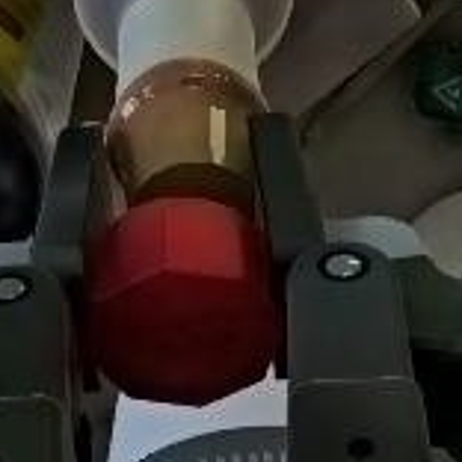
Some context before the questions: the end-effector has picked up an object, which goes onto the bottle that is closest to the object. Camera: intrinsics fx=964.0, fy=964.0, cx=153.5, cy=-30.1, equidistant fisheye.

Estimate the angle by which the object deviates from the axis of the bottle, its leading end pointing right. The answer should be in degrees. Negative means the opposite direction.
0
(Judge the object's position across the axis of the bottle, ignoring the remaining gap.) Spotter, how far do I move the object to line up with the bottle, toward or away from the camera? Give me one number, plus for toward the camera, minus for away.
+2.5 mm
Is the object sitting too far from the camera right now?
Yes
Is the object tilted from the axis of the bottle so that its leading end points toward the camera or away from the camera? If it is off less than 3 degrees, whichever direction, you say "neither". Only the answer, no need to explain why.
neither
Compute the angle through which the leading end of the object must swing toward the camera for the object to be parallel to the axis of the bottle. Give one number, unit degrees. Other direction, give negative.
-1
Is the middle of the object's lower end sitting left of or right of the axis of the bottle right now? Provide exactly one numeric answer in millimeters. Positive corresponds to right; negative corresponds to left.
-1.9
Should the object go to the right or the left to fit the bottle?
It should go to the right.
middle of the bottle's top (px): (194, 217)
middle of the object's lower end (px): (181, 268)
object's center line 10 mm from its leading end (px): (182, 319)
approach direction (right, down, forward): [0.01, -0.36, 0.93]
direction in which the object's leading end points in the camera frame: [0.01, -0.37, 0.93]
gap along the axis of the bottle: 8.1 mm
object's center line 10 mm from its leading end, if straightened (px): (182, 318)
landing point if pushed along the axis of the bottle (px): (180, 232)
